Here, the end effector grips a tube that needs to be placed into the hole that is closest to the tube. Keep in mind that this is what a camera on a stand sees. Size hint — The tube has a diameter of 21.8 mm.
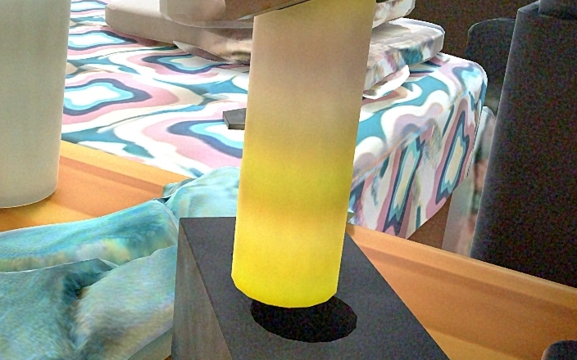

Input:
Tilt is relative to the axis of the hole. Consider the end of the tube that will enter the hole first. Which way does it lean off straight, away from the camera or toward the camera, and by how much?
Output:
Away from the camera, 1.8°

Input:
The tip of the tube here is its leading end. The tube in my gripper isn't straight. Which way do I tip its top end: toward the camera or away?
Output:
Away from the camera.

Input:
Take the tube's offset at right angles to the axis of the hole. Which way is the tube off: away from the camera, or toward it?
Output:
toward

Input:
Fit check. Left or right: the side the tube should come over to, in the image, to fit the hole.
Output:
Right

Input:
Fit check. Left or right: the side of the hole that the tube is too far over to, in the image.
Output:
Left

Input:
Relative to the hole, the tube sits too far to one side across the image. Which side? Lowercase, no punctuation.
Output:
left
